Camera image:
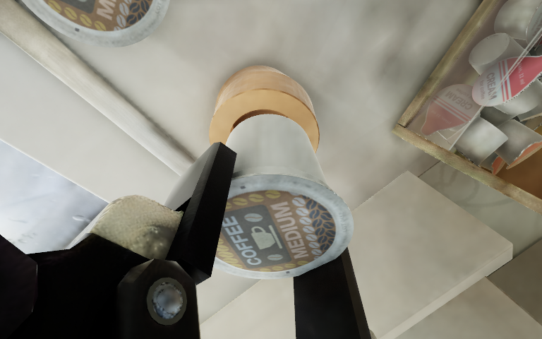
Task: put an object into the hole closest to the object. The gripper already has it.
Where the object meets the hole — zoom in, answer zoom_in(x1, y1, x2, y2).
zoom_in(140, 0, 440, 300)
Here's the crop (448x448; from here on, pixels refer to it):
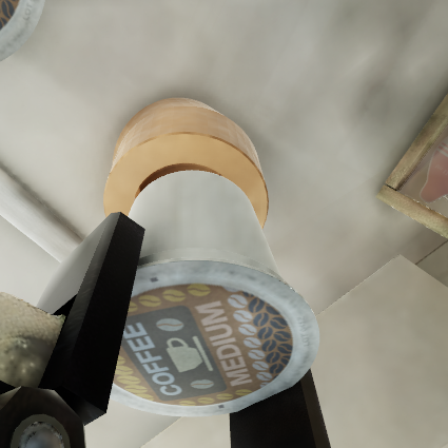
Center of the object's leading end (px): (192, 225)
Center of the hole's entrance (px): (186, 211)
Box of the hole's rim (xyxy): [132, 163, 239, 252]
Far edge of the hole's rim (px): (185, 253)
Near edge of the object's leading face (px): (193, 168)
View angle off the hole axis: 33°
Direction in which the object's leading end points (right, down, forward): [-0.02, -0.64, 0.77]
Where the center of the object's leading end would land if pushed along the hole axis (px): (192, 170)
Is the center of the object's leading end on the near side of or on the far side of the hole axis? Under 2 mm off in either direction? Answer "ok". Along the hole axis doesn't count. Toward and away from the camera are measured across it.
Near side
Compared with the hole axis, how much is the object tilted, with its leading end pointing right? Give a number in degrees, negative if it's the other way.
-1
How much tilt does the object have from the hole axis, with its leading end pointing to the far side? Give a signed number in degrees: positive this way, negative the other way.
-1
